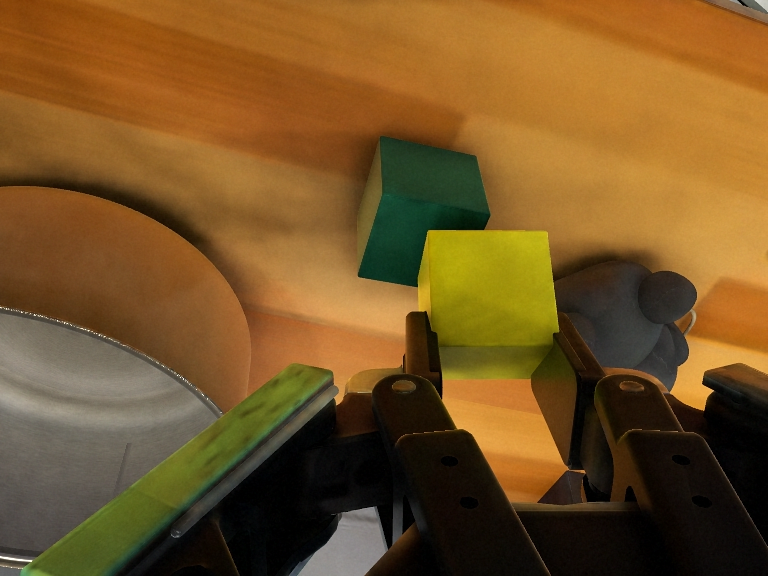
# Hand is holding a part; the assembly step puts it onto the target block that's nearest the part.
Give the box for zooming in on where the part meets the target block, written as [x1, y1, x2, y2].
[250, 30, 660, 440]
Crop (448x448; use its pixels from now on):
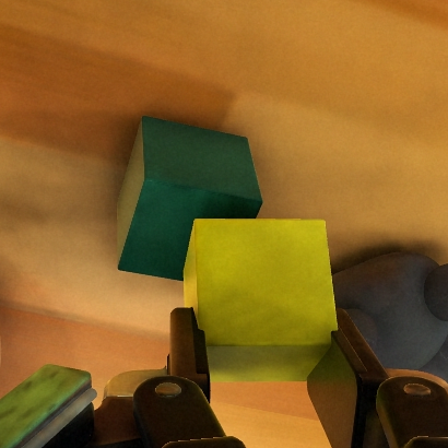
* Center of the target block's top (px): (187, 237)
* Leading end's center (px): (249, 245)
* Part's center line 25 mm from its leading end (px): (256, 347)
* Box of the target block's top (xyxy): [116, 177, 265, 290]
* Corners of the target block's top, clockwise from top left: (144, 177), (265, 201), (225, 290), (116, 271)
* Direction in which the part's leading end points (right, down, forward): [-0.01, -0.92, 0.39]
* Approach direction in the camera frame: [-0.03, -0.68, 0.74]
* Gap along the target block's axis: 8 mm
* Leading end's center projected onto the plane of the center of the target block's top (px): (245, 226)
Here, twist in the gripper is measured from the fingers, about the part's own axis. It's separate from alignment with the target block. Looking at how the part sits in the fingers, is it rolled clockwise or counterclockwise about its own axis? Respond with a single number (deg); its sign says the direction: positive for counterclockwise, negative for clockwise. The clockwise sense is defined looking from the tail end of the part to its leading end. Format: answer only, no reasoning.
-1
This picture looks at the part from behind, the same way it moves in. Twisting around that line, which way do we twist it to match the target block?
Clockwise.
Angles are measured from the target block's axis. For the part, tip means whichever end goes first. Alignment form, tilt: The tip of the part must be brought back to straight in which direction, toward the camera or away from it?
The tip must be brought back 24° away from the camera.
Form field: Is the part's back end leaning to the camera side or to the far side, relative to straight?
The back end leans 24° to the far side.
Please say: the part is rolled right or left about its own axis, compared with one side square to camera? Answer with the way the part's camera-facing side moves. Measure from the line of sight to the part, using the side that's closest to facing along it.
Right
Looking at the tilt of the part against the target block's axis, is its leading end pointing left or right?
Right
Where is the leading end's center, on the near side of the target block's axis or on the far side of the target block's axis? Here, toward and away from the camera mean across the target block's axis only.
Near side
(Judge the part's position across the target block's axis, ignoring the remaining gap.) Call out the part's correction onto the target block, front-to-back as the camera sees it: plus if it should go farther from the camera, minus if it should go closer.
+1 mm
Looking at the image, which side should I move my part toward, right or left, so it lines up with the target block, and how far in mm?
Left, 14 mm
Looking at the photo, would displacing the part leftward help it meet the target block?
Yes
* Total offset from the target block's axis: 14 mm
